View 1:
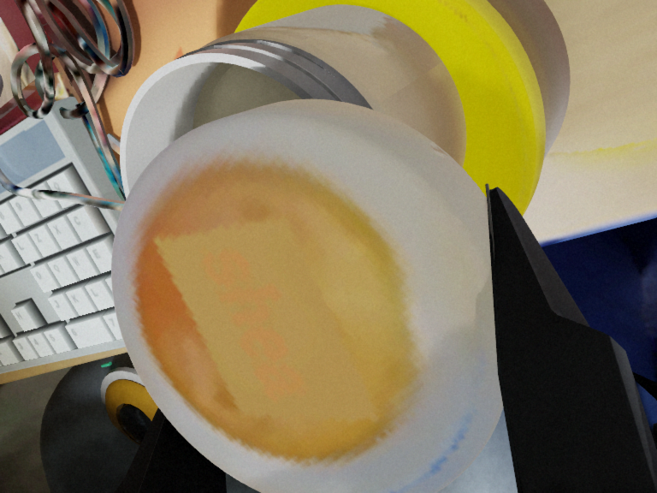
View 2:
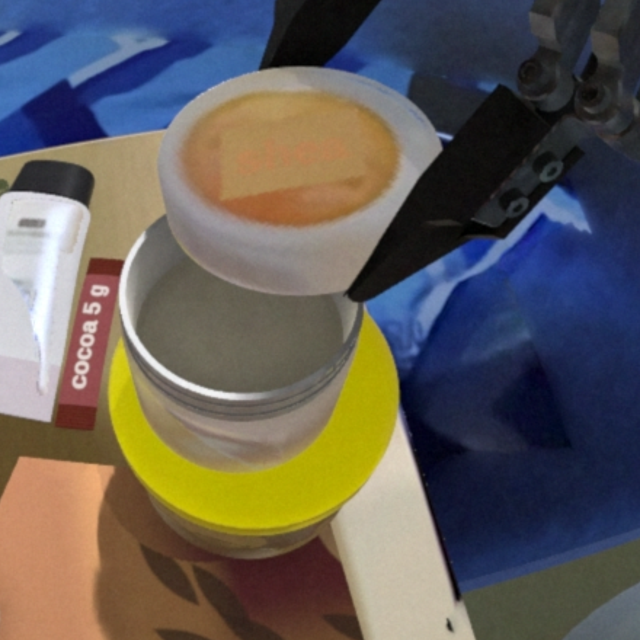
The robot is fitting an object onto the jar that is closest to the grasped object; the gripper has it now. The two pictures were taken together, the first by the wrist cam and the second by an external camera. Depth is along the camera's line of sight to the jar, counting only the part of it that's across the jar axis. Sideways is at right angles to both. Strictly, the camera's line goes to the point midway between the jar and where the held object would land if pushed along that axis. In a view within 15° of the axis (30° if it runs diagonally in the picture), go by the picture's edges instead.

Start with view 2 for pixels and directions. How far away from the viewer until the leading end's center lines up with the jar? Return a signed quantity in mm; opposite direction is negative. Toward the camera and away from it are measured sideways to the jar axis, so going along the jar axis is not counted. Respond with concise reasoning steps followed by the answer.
View 2: leading end at [300, 190], jar at [242, 286]
View 1: leading end at [323, 295], jar at [237, 208]
Let g be the gap along the axis, d the offset away from view 2's camera, and s the offset to the right in view 2
s ≈ 11.8 mm
In view 2 it looks 25.4 mm out along the axis: 0.54 g + 0.84 d - 0.05 s = 25.4
In view 1 it looks -3.6 mm out along the axis: 0.69 g - 0.65 d + 0.33 s = -3.6
Solving: g = 11.4 mm, d = 23.6 mm
Answer: -23.6
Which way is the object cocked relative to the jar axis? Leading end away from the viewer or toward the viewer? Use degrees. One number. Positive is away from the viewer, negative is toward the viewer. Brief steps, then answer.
If it were straight, the object would be seen about 41° from end-on
It's seen about 46° from end-on
Its rear end leans 46 - 41 = 5° away from the viewer, so its leading end points toward the viewer
Answer: -5
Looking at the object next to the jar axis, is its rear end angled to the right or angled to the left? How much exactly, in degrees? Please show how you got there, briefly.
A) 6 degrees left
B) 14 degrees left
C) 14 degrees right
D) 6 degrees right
Leading end at [300, 190]
10 mm back along its center line: [300, 160]
If it were straight, that would be at [304, 163]
The difference has a component of 4.6 px to the left
At about 4.1 px/mm, that's 4.6 / 4.1 = 1.1 mm
Its rear end leans asin(1.1 / 10) = 6° that way, so its leading end points to the right
Answer: A
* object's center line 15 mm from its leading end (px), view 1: [285, 333]
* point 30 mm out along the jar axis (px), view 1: [135, 279]
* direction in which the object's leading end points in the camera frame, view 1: [0.39, -0.33, 0.86]
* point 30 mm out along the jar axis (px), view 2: [247, 210]
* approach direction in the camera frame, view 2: [-0.12, 0.44, 0.89]
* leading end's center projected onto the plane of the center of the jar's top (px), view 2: [296, 217]
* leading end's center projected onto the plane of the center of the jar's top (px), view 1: [350, 266]
